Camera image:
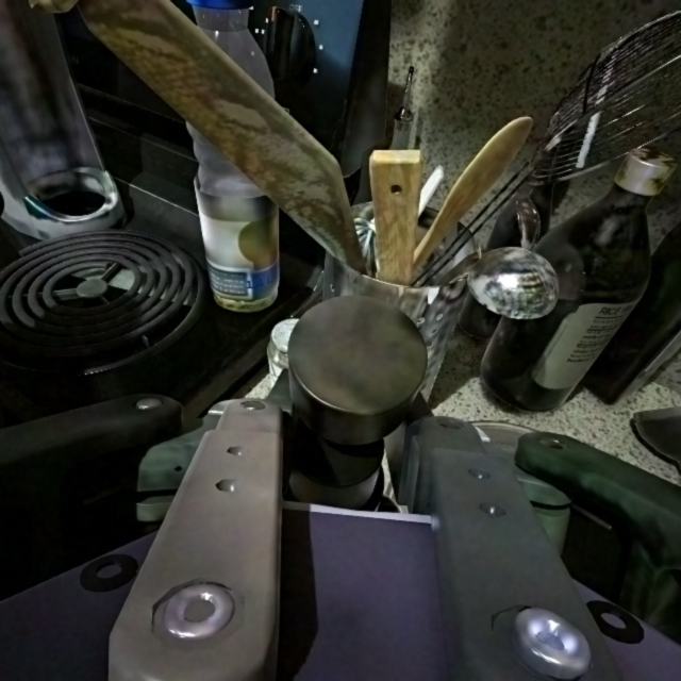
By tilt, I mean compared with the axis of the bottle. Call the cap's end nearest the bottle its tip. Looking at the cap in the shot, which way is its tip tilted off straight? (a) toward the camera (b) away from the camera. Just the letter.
b

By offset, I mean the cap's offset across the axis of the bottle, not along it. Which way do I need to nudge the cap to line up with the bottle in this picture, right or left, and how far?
Left, 1.5 mm

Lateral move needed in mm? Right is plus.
-1.5 mm

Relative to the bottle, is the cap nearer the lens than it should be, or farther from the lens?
Farther

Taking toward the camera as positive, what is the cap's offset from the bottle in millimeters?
-8.4 mm
